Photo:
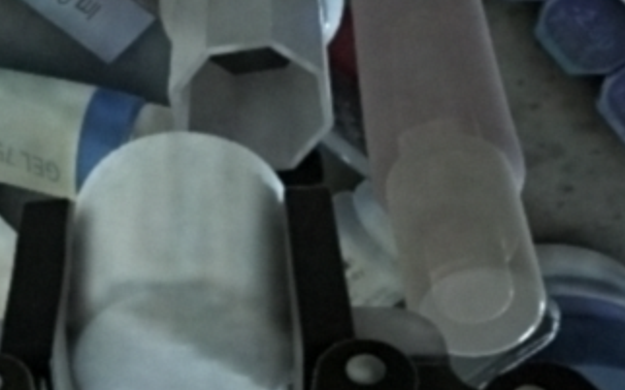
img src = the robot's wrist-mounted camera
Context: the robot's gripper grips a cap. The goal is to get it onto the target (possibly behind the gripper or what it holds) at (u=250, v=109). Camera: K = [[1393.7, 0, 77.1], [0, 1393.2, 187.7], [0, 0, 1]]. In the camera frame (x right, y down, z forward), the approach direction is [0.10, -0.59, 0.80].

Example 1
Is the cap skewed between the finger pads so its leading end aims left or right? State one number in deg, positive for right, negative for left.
1
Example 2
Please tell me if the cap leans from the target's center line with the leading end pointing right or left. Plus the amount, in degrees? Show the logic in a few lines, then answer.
Leading end at (182, 214)
30 mm back along its center line: (178, 344)
If it were straight, that would be at (174, 342)
The difference has a component of 4.2 px right
At about 7.03 px/mm, that's 4.2 / 7.03 = 0.6 mm
Its tail end leans asin(0.6 / 30) = 1° that way, so its leading end points left
=> 1° left
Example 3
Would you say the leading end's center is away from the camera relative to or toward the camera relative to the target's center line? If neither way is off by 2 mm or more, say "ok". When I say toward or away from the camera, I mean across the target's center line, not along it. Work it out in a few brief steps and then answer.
Leading end at (182, 214), target at (250, 109)
Gap along the axis ≈ 26.1 mm
Pushed straight on, it lands at (188, 123)
Its miss has a component of 14.7 px away from the camera
Scale that way ≈ 4.81 px/mm
Offset = 14.7 / 4.81 = 3.1 mm
=> away
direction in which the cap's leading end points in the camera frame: [0.08, -0.60, 0.79]
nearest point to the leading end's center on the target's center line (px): (251, 200)
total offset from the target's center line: 11.2 mm
